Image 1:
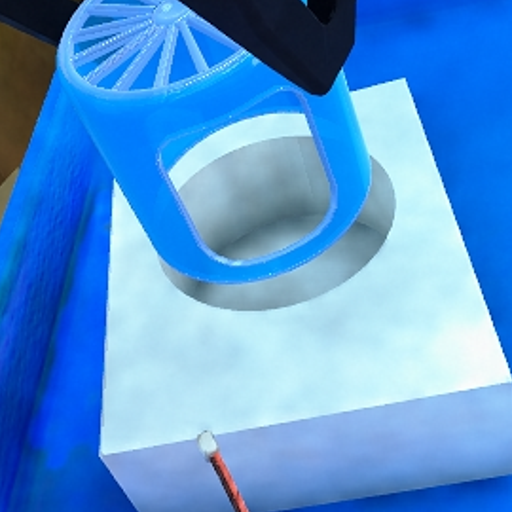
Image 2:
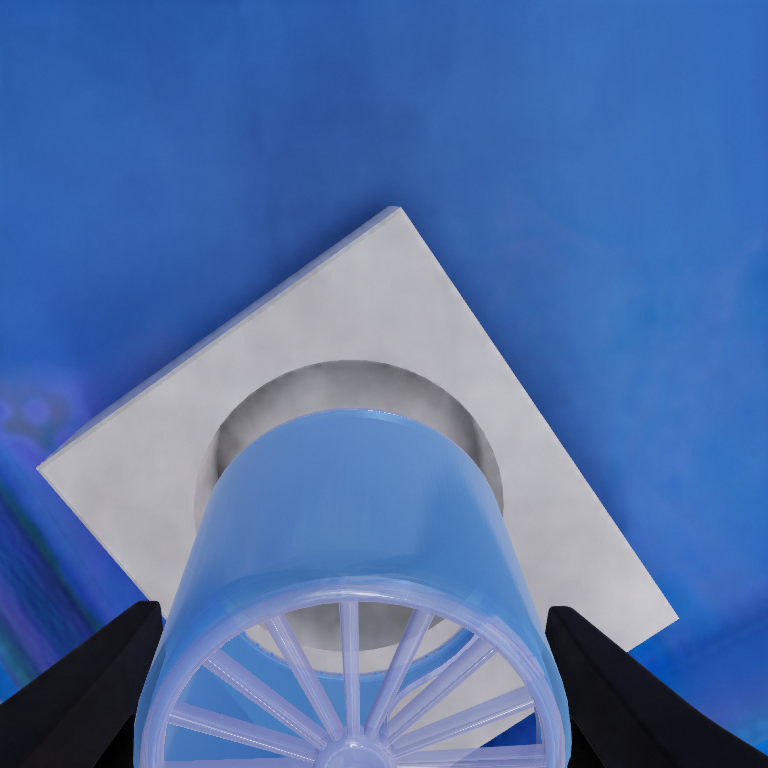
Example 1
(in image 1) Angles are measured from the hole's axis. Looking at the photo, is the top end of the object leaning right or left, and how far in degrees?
Left, 4°
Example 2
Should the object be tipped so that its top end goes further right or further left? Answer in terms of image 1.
right
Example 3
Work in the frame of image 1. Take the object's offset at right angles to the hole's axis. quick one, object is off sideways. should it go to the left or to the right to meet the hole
to the right
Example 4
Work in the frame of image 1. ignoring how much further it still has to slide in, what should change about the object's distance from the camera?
make it farther
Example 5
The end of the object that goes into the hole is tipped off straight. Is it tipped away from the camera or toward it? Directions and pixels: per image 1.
away
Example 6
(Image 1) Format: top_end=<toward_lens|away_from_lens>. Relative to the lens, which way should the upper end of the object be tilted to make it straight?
top_end=away_from_lens
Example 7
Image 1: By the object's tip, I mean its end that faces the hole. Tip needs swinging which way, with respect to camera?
Toward the camera.
